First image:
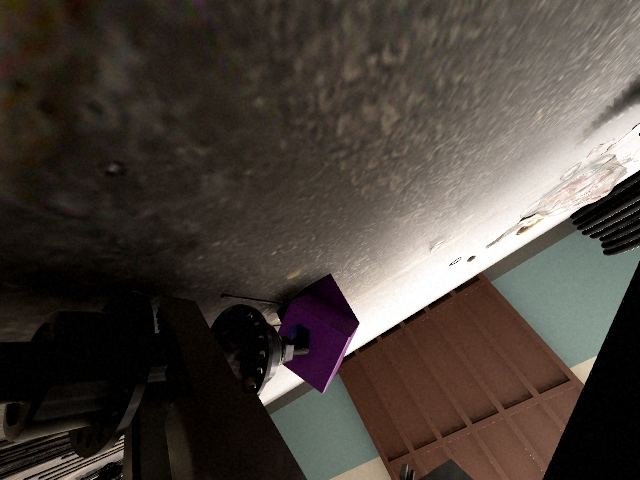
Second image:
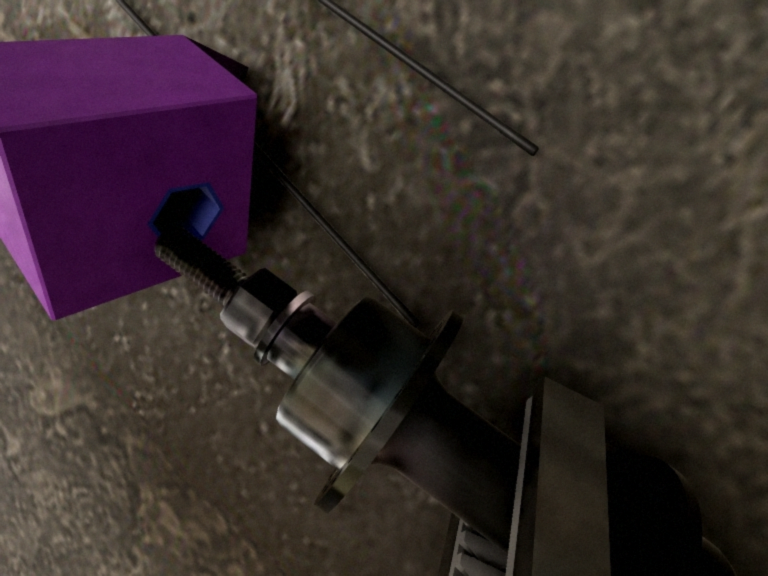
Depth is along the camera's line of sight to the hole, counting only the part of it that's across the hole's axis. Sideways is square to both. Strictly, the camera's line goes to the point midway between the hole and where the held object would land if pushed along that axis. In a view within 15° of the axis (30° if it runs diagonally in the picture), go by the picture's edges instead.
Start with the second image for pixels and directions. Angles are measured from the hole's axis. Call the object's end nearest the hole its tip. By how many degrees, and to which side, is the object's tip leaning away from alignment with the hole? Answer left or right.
11 degrees, left
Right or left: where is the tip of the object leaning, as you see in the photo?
left
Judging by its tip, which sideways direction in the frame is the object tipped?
Left
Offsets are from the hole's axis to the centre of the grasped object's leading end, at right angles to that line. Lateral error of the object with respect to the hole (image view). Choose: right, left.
Left
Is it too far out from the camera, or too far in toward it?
Too far in toward the camera, 5.1 mm.
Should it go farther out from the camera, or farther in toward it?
Farther out from the camera, 5.1 mm.
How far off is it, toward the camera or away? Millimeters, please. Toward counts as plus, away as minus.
+5.1 mm
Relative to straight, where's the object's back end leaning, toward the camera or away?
It's leaning away from the camera.
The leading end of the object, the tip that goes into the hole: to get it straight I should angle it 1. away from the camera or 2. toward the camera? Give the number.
1
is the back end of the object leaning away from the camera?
yes
